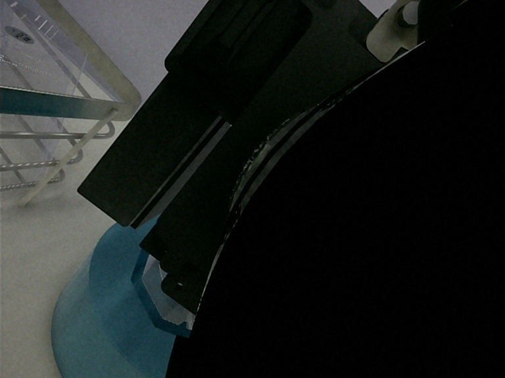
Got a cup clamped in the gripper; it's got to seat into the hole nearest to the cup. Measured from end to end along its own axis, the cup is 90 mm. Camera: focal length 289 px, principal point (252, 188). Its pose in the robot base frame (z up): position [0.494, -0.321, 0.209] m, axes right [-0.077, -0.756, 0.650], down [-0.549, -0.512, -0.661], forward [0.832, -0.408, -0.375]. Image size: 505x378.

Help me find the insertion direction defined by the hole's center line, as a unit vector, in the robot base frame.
[0.00, 0.00, -1.00]
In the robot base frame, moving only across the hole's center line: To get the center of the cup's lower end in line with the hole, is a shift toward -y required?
yes
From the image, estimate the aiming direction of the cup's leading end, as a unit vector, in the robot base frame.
[0.01, -0.01, -1.00]
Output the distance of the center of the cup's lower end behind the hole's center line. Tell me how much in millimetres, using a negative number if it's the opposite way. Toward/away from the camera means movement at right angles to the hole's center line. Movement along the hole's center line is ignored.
-4
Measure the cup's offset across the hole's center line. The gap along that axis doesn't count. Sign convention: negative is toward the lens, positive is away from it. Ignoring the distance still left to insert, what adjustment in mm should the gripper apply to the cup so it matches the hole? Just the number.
4
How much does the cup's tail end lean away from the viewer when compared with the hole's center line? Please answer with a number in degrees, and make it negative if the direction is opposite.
-1
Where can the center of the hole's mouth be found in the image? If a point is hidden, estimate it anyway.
(187, 283)
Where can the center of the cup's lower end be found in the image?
(189, 282)
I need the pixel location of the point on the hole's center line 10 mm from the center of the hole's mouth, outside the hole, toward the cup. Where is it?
(195, 275)
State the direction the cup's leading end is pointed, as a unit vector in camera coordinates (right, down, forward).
[-0.64, 0.66, 0.39]
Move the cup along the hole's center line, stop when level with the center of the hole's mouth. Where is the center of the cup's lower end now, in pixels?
(184, 287)
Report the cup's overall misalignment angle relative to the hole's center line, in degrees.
1°
